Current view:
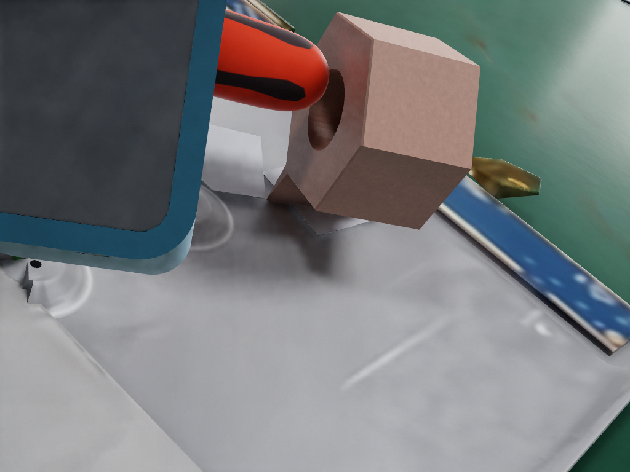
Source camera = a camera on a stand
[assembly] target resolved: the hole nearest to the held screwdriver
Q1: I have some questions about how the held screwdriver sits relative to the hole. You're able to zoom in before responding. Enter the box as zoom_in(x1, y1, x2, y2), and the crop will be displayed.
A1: zoom_in(180, 0, 390, 210)
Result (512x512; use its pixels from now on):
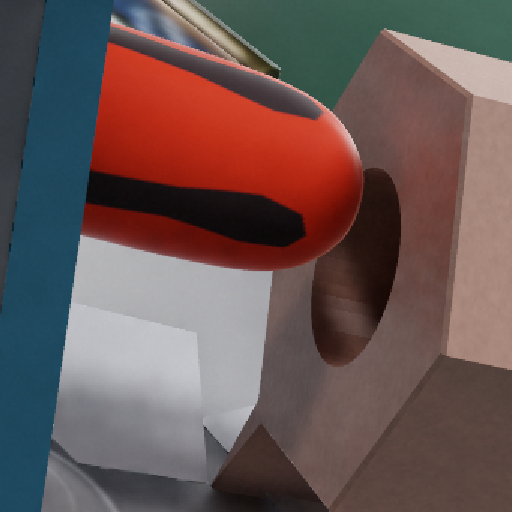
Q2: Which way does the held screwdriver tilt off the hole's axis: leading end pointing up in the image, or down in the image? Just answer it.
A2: down
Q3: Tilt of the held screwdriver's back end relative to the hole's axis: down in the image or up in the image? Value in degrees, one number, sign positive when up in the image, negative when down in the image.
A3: 2
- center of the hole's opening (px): [354, 267]
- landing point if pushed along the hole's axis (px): [372, 207]
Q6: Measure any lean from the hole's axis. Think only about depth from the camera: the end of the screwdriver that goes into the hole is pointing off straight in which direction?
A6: Away from the camera
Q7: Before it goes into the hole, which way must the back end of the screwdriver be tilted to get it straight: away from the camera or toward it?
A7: The back end must be tilted 5° away from the camera.
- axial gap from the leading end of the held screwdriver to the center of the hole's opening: 4.2 mm
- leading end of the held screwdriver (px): [343, 200]
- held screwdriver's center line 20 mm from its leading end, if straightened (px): [203, 167]
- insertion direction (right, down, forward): [0.90, 0.15, 0.41]
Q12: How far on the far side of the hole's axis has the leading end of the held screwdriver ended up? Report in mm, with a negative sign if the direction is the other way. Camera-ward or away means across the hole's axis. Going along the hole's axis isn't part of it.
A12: -1.2
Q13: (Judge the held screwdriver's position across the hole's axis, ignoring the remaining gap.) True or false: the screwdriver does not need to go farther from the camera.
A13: False
